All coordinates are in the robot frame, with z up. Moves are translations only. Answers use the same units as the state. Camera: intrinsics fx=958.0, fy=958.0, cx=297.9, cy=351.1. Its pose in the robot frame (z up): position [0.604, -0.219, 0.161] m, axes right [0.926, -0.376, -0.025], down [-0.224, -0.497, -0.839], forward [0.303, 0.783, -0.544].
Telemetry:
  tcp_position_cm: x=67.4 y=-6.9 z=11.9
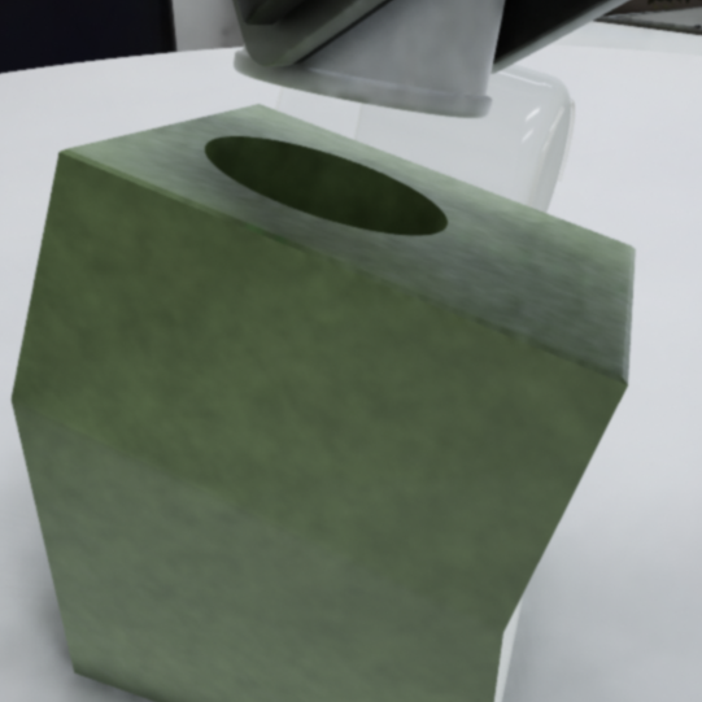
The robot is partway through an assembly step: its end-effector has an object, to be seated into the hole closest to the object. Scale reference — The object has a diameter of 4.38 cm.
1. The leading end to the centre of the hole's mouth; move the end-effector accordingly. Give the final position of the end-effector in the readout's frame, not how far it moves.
x=66.8 y=-6.9 z=10.4
